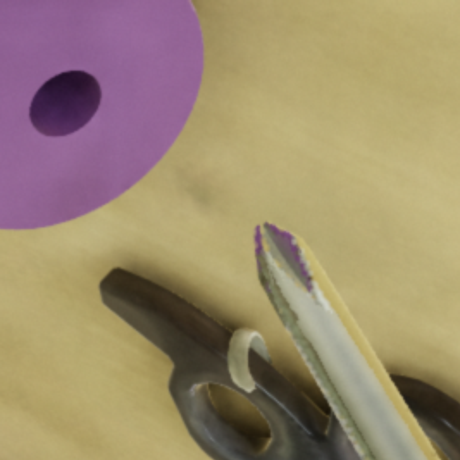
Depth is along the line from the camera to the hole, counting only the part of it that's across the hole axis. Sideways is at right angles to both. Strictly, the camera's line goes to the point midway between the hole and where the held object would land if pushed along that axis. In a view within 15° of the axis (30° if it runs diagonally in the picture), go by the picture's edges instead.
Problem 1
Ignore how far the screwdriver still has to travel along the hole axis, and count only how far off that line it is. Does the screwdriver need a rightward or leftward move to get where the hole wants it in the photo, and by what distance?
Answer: Leftward, 7.5 mm
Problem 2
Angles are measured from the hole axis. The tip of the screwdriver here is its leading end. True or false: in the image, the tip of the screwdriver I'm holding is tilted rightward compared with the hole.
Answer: True
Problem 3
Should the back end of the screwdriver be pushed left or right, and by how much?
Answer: Right, 8°
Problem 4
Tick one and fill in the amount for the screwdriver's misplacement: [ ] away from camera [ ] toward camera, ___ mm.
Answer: Away from camera, 4.2 mm
